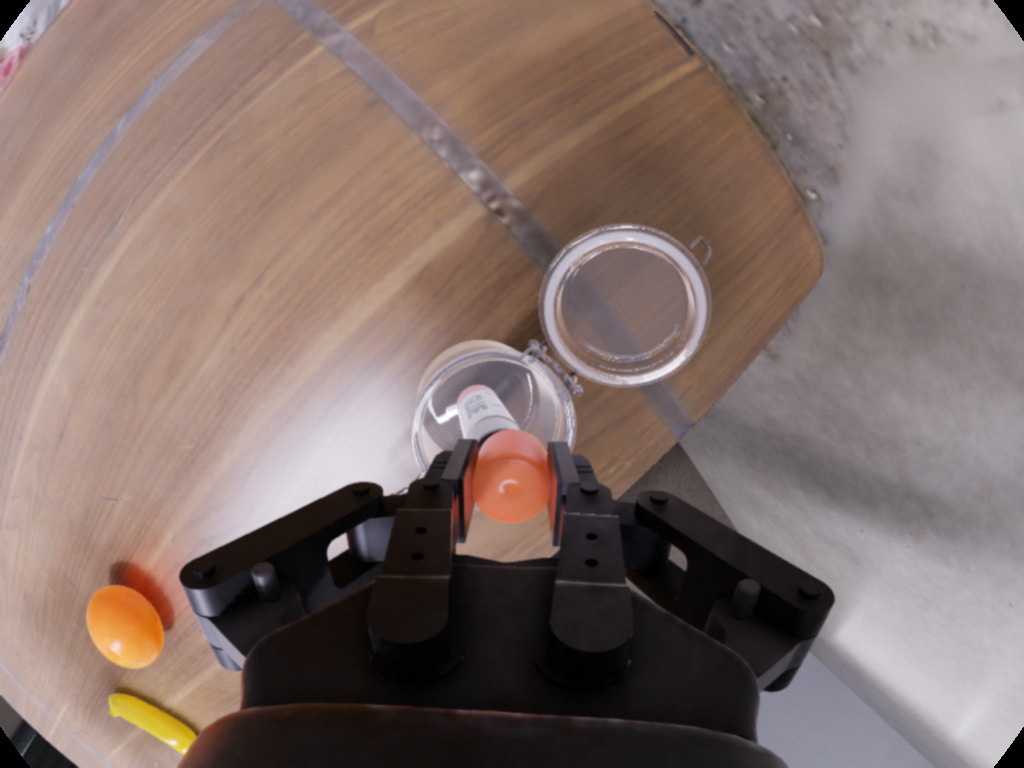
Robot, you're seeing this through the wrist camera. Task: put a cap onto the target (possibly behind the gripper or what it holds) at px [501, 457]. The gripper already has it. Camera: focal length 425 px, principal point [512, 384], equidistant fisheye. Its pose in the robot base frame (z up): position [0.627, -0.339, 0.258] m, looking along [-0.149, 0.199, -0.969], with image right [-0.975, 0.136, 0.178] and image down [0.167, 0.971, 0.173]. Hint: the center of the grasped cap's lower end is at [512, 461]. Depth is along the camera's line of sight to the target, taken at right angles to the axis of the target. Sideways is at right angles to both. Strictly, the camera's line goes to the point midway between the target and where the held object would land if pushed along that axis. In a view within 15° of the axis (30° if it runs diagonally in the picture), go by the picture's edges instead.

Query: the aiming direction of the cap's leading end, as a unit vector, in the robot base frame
[-0.21, -0.03, -0.98]
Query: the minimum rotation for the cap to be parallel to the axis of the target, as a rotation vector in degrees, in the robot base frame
[2, -12, 0]
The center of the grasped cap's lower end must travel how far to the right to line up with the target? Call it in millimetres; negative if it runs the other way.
-3.3
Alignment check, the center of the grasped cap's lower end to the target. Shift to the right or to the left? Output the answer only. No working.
left
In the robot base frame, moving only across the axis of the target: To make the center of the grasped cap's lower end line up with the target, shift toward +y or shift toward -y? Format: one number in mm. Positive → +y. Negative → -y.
1.1
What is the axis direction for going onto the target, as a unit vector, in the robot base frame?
[0.00, 0.00, -1.00]
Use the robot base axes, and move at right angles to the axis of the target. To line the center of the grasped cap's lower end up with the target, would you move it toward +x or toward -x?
+x
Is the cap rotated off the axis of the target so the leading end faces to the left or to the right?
right
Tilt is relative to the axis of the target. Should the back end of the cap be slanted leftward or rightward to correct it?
It should be slanted rightward.
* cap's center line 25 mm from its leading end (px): [511, 491]
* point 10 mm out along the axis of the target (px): [505, 466]
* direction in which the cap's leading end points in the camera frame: [0.02, -0.23, 0.97]
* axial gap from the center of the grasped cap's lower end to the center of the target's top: 9.6 mm
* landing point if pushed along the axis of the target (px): [508, 453]
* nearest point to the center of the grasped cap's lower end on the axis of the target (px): [505, 465]
